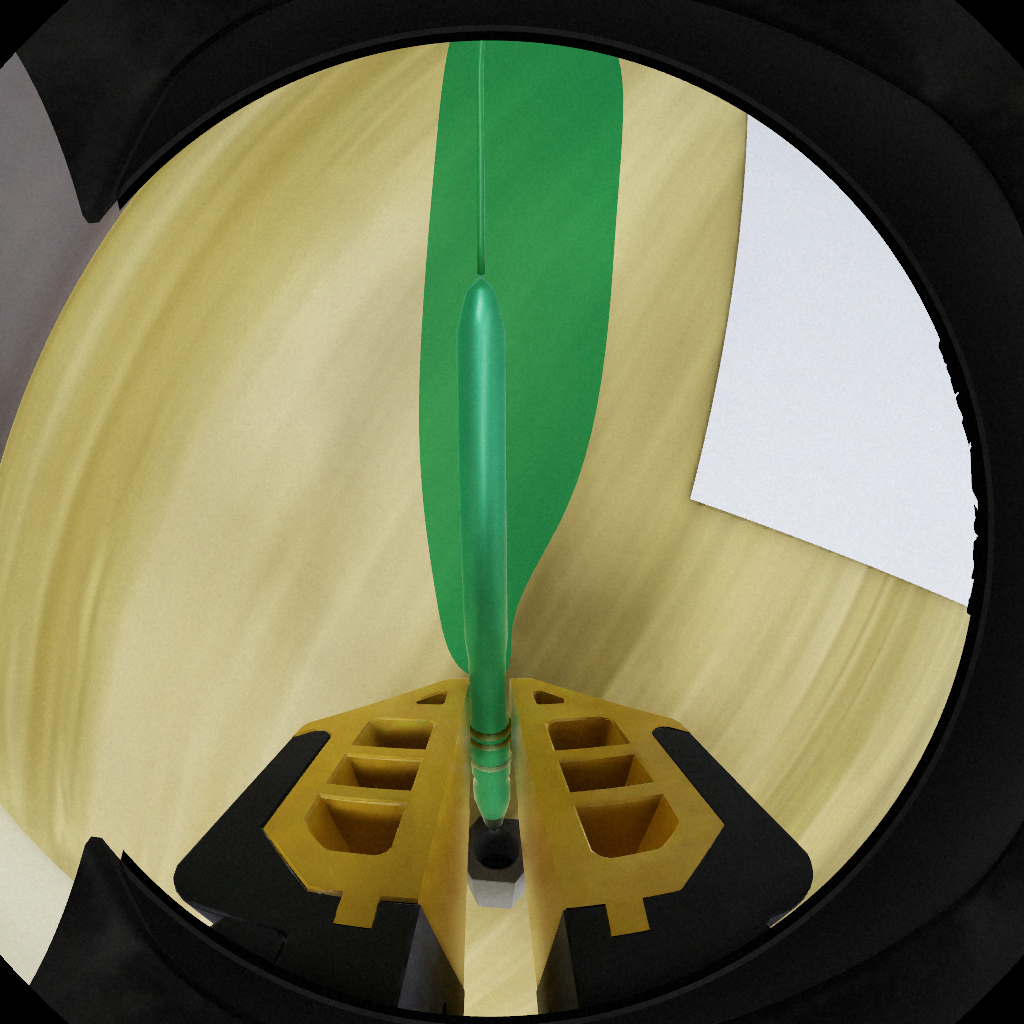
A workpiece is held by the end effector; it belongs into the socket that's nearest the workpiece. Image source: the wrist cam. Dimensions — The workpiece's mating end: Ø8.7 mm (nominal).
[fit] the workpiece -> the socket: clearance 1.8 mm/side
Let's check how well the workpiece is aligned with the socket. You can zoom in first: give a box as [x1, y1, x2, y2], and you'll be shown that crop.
[410, 740, 550, 880]
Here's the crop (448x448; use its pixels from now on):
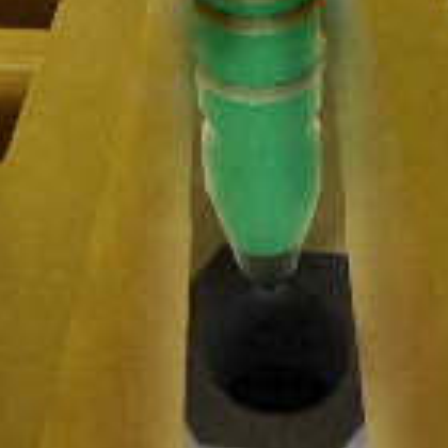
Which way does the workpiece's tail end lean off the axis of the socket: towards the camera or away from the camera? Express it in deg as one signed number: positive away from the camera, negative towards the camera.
16
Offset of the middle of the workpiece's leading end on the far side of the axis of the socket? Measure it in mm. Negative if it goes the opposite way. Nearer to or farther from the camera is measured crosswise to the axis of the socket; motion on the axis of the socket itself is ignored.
4
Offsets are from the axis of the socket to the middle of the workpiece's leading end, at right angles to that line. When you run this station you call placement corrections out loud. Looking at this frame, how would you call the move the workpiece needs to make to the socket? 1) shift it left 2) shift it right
2
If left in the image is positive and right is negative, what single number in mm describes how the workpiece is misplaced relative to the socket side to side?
+1 mm
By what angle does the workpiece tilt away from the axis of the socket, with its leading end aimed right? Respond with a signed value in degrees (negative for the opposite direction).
1
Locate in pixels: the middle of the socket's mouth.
(277, 348)
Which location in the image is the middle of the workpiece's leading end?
(268, 284)
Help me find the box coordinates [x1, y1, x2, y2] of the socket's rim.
[204, 285, 350, 413]
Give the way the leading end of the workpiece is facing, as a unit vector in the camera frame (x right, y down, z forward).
[0.00, 0.96, 0.29]
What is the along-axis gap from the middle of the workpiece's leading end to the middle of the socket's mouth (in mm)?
6 mm
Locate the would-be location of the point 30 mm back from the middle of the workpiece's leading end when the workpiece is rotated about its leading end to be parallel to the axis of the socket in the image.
(265, 149)
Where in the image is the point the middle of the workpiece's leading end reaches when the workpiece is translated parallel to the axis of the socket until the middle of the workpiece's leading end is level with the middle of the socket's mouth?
(269, 306)
